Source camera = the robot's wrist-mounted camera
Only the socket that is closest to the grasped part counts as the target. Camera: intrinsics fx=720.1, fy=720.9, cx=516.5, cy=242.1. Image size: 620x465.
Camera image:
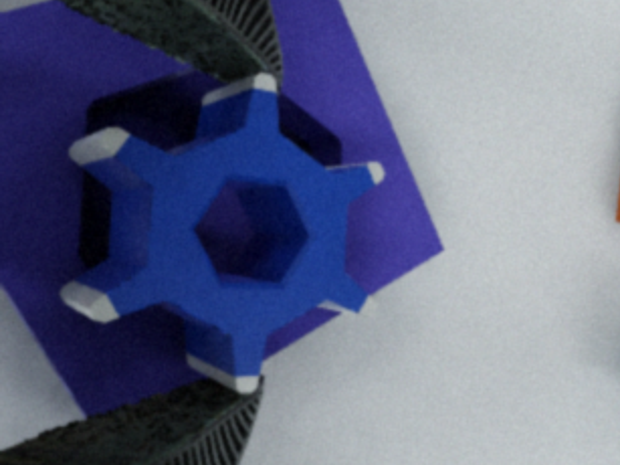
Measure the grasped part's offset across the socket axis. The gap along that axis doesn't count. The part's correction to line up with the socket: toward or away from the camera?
Away

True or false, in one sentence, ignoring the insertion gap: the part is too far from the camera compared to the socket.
False, it is not too far from the camera.

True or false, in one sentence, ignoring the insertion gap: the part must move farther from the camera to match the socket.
True, it must move farther from the camera.

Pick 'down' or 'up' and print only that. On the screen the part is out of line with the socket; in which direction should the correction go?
up
